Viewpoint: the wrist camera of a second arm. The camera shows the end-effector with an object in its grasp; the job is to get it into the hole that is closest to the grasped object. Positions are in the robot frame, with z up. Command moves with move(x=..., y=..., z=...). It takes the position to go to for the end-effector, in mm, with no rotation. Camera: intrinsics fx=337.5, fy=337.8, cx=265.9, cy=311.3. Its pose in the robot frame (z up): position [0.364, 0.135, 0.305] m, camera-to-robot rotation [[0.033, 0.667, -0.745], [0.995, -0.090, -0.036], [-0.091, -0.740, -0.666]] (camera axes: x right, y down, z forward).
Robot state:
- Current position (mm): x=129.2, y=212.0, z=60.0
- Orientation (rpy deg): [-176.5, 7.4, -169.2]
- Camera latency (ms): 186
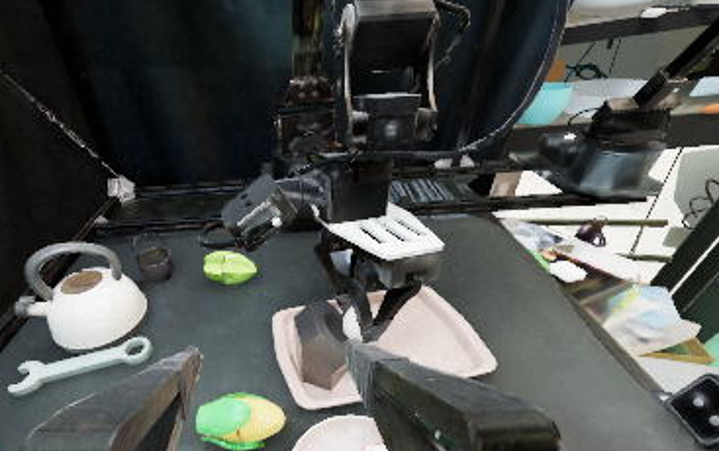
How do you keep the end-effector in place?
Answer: move(x=129.2, y=212.0, z=60.0)
